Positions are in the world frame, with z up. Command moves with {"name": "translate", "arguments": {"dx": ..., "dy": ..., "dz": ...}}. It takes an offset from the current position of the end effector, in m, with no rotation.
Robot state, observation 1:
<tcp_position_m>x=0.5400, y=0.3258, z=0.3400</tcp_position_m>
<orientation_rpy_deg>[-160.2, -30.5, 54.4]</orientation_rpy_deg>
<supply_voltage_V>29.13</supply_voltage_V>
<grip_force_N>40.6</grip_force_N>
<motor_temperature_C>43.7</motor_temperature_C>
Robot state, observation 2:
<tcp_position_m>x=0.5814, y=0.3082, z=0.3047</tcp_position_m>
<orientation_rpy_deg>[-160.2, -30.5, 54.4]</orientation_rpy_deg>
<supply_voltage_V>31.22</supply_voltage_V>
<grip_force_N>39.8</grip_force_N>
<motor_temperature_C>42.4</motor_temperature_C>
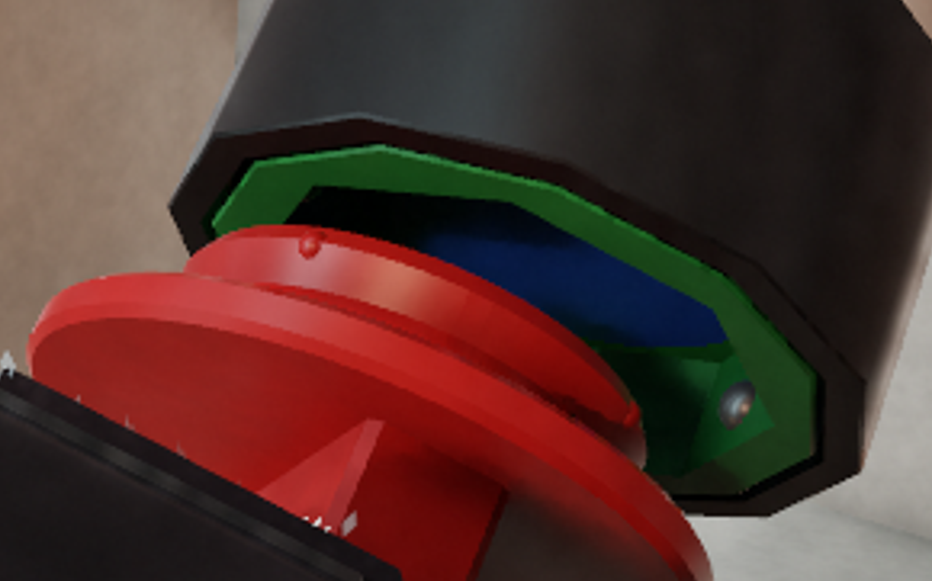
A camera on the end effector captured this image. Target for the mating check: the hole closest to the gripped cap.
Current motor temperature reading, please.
42.4 C
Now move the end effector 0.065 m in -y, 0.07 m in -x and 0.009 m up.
{"name": "translate", "arguments": {"dx": -0.0700, "dy": -0.0650, "dz": 0.0090}}
